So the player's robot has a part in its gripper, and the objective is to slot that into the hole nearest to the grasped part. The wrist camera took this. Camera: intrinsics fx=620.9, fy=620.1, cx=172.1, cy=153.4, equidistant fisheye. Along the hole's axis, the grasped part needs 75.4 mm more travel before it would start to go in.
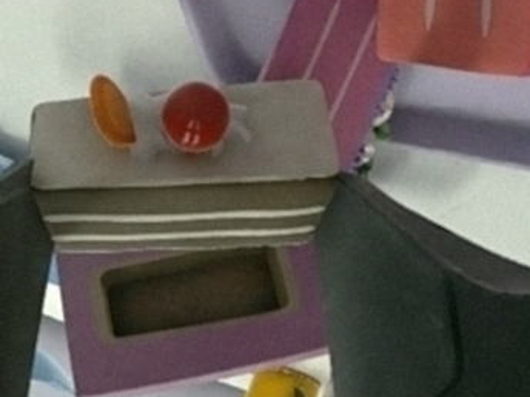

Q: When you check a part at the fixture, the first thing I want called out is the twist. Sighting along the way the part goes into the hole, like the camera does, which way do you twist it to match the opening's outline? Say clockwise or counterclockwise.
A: counterclockwise

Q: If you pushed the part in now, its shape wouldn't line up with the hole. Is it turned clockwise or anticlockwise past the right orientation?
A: It's turned clockwise past it.

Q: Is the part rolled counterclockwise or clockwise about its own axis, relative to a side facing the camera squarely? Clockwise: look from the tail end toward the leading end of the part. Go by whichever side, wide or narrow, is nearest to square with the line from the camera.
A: counterclockwise

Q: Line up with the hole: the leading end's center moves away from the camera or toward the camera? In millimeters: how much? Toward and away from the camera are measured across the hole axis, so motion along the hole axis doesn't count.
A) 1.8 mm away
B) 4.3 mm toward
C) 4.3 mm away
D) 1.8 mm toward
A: D

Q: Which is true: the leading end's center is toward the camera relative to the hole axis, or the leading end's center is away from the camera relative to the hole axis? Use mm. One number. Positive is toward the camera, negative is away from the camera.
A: -1.8

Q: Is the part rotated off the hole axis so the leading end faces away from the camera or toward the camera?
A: toward

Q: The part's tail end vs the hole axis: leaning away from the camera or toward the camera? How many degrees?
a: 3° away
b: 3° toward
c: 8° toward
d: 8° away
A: a
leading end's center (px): (179, 206)
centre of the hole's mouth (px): (194, 289)
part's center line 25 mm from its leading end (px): (181, 156)
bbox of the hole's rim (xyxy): [98, 235, 291, 343]
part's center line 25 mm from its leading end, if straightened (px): (178, 162)
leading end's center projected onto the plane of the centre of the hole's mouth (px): (181, 284)
